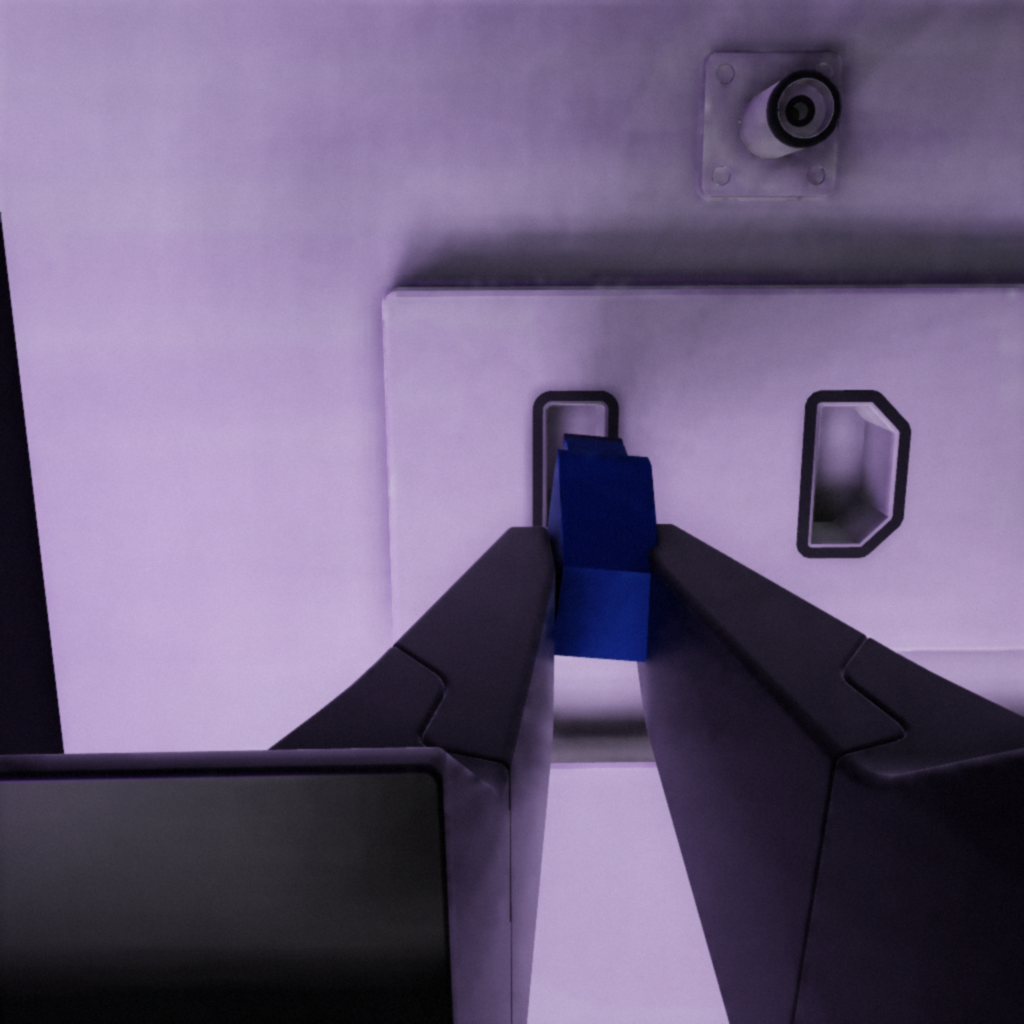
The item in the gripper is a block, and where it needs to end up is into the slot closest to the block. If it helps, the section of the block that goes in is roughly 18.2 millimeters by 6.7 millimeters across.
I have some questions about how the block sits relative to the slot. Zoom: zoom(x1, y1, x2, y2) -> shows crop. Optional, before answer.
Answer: zoom(350, 390, 690, 730)
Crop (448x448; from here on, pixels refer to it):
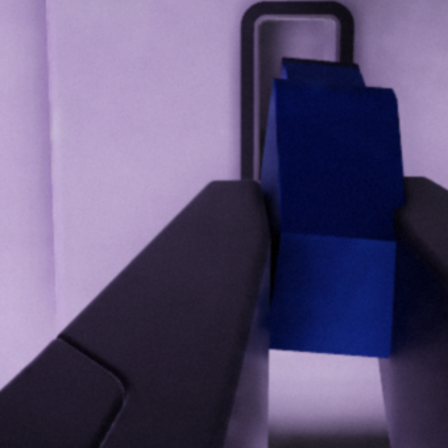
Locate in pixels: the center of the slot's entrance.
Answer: (296, 116)
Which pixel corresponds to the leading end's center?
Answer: (306, 156)
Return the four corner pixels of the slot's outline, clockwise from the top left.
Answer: (259, 19), (336, 19), (332, 210), (258, 210)
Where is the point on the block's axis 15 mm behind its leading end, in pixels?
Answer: (322, 231)
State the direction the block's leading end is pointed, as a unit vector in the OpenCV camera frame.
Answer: [-0.02, -0.40, 0.92]
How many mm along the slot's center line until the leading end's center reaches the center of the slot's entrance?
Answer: Can't tell exactly from nearly end-on: roughly 5 to 20 mm. A look from the side would help.
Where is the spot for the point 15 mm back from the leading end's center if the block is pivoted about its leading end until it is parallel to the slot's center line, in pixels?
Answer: (322, 201)
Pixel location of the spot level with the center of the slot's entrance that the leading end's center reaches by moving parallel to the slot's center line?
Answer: (293, 120)
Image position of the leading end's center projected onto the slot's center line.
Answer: (309, 152)
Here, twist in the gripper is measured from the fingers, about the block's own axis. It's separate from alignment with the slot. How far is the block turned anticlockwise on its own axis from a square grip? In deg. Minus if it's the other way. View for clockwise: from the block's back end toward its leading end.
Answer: -6
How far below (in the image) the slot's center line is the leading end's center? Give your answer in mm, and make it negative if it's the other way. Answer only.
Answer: 0.4
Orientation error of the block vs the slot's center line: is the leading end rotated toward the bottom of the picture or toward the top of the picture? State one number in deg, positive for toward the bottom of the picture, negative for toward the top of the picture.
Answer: -10
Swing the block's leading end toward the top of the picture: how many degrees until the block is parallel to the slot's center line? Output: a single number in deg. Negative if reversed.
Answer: -10
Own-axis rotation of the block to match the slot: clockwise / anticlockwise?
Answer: Anticlockwise
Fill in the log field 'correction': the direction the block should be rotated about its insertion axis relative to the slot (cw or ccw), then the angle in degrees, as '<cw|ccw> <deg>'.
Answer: ccw 6
